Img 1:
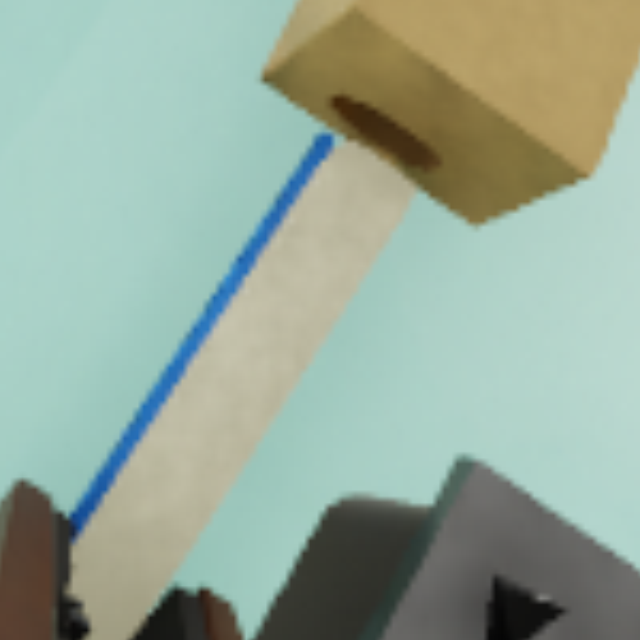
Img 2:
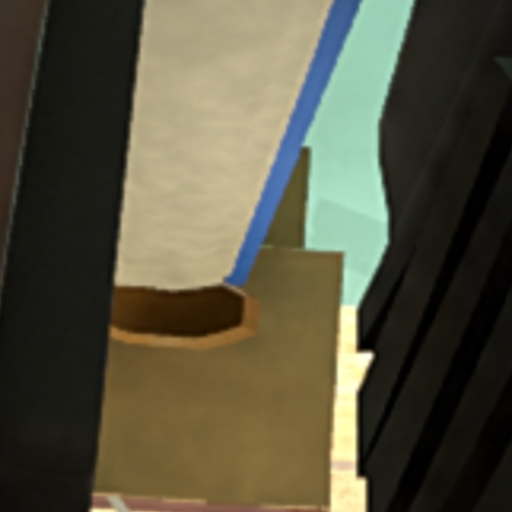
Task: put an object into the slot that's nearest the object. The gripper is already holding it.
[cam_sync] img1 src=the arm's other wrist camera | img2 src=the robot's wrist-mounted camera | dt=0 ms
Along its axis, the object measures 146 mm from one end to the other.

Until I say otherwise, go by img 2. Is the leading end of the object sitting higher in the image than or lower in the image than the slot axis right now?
higher
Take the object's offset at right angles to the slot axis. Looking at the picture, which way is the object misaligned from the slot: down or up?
Up
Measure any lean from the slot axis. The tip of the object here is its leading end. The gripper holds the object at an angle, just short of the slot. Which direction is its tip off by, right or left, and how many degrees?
Left, 3.6 degrees
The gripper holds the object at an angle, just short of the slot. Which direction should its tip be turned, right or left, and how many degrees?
Right, 3.6 degrees
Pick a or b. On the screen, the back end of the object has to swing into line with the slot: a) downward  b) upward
a
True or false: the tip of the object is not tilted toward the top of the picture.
True
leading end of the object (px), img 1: (373, 156)
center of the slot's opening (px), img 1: (385, 133)
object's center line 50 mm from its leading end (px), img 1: (124, 541)
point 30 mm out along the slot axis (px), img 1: (277, 368)
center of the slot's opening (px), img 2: (173, 310)
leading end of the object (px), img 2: (164, 270)
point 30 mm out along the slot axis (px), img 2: (180, 321)
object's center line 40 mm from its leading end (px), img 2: (217, 68)
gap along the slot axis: 0.13 cm
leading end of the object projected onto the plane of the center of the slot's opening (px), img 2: (164, 270)
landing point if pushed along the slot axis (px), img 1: (377, 147)
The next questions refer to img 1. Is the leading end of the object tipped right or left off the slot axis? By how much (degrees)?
right, 8.0°
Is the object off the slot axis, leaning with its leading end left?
no
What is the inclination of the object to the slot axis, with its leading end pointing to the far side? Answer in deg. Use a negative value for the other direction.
-15.9
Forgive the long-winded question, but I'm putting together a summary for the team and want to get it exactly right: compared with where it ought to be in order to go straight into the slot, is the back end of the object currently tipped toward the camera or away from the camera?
Away
